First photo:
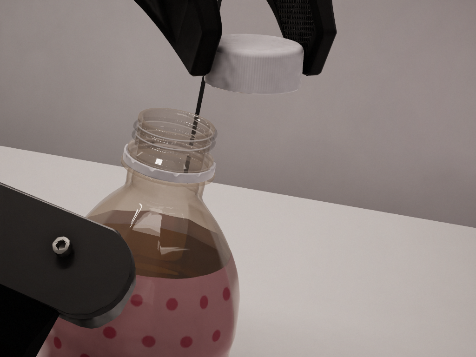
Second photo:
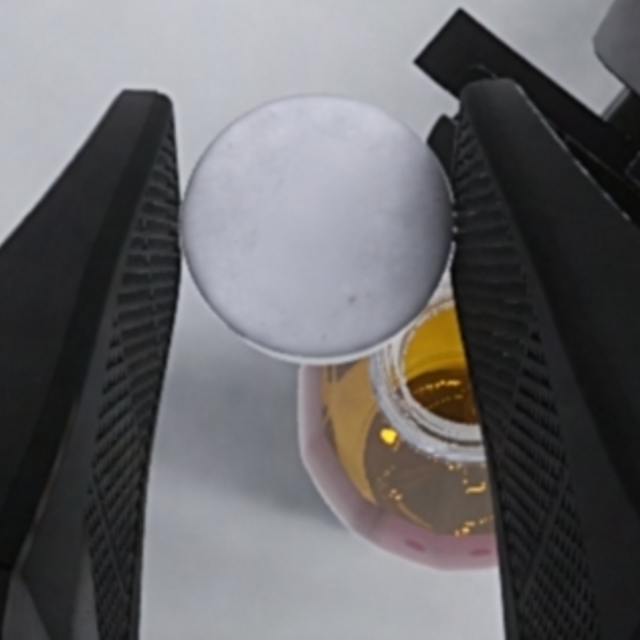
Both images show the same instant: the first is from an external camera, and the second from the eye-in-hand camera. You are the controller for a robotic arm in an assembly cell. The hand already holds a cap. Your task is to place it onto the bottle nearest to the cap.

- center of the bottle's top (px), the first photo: x=177, y=121
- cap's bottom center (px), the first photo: x=252, y=83
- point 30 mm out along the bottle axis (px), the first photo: x=194, y=30
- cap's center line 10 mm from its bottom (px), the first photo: x=254, y=51
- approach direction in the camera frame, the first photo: [-0.19, 0.92, 0.35]
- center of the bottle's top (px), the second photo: x=473, y=346
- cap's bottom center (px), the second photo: x=318, y=240
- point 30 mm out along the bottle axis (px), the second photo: x=477, y=296
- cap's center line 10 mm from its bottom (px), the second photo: x=317, y=224
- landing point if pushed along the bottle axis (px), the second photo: x=335, y=276
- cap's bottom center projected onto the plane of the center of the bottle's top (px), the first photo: x=241, y=137

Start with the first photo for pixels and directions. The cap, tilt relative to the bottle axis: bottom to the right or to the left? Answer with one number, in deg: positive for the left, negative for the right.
-8

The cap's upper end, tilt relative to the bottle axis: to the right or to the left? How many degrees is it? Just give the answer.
left, 8°

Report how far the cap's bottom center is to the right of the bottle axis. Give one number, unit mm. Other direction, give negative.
21

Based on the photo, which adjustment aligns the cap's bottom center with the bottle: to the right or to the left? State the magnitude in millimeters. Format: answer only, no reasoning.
left, 21 mm

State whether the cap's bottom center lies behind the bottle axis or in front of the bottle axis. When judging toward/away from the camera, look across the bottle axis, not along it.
in front

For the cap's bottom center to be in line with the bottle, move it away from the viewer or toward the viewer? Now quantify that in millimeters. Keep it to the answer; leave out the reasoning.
away, 3 mm

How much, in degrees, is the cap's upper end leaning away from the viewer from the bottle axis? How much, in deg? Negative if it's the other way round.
4

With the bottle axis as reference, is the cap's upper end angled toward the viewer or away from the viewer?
away
